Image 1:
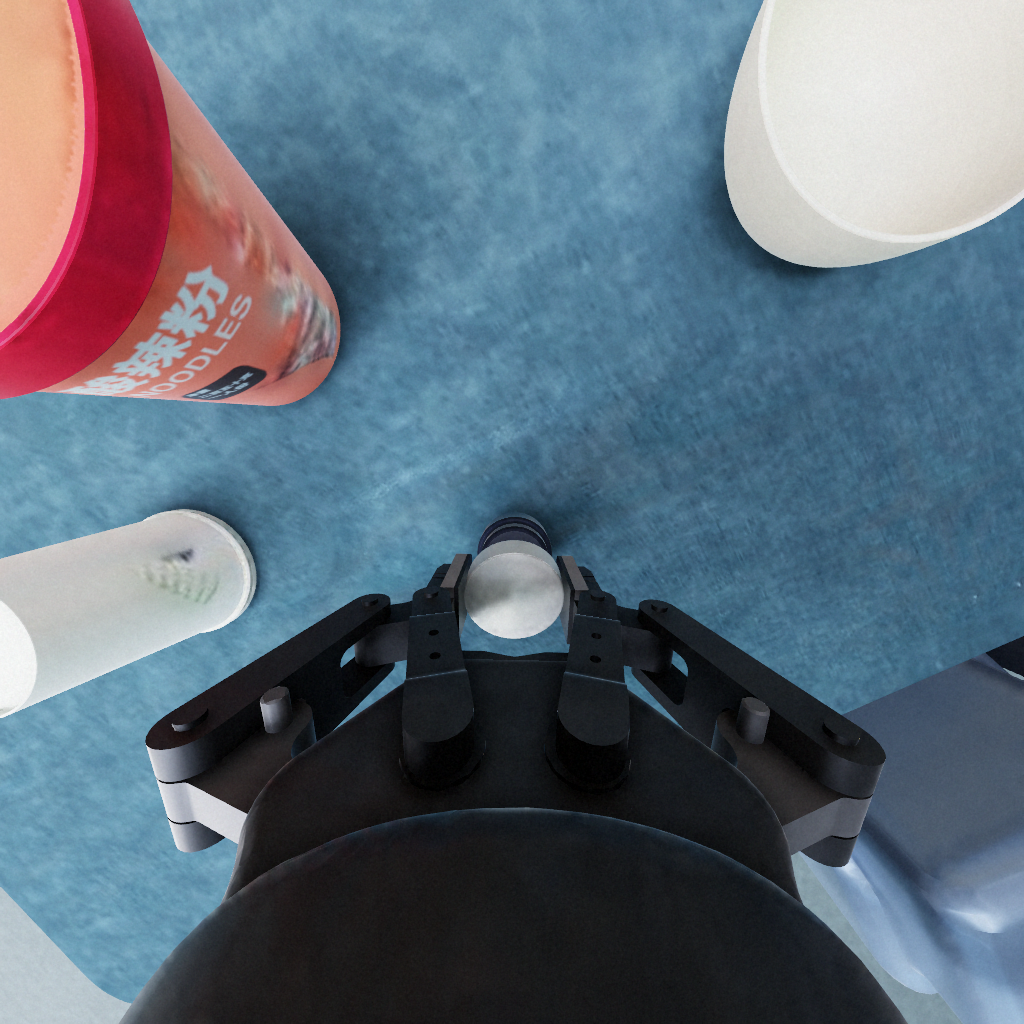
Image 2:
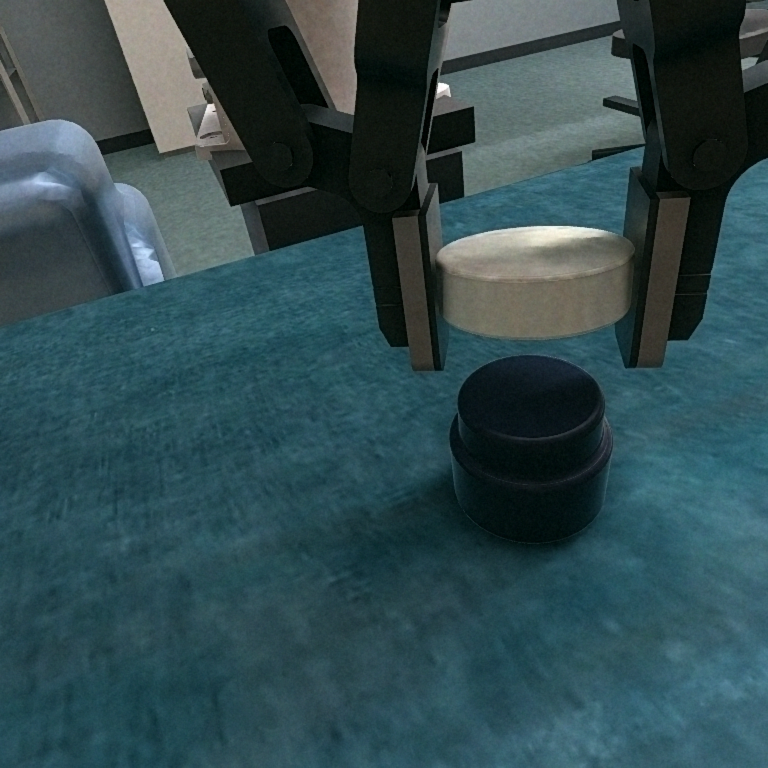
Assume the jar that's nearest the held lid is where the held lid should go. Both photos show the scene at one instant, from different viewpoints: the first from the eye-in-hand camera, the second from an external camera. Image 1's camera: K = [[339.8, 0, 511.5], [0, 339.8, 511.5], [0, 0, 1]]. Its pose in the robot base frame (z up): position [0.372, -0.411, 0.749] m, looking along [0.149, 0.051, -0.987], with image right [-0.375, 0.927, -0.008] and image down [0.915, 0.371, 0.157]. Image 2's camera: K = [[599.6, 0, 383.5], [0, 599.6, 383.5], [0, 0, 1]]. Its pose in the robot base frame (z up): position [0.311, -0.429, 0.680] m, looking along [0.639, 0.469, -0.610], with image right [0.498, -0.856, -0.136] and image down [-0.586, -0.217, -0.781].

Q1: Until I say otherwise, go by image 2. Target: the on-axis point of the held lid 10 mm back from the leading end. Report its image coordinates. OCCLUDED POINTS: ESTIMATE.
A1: (531, 259)
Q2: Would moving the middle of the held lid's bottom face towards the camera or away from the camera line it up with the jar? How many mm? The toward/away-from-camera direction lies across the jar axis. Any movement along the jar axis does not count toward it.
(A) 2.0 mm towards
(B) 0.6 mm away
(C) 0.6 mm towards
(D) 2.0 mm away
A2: A
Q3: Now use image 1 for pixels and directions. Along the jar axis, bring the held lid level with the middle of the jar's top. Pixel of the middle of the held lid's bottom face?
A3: (514, 564)
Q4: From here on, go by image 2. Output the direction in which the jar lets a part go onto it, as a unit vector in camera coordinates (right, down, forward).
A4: [0.14, 0.78, 0.61]
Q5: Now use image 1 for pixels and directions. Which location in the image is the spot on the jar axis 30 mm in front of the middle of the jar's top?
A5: (514, 583)
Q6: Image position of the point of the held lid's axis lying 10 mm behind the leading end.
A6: (514, 595)
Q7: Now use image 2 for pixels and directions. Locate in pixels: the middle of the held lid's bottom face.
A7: (531, 304)
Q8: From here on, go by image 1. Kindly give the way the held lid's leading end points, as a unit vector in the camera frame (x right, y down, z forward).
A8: [0.01, -0.35, 0.94]
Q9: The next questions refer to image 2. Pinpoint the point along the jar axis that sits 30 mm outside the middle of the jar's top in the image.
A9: (531, 282)
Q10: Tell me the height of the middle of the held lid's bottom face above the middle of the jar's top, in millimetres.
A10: 23.3
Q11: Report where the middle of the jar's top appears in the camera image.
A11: (529, 393)
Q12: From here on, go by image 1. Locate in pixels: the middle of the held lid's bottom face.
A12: (514, 581)
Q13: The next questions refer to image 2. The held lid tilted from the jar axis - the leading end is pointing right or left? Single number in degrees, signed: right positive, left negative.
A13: 0.7
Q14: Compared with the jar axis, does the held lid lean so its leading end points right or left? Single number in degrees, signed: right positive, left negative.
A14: 0.7
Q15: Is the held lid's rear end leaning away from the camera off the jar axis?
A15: Yes
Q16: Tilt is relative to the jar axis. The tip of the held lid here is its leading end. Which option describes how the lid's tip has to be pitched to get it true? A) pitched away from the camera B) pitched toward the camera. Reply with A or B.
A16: A
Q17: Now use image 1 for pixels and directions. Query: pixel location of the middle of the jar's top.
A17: (514, 561)
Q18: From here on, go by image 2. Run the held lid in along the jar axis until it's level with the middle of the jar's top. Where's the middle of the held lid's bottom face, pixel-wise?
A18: (529, 388)
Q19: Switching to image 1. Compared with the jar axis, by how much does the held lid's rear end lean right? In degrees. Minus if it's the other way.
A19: 0.1
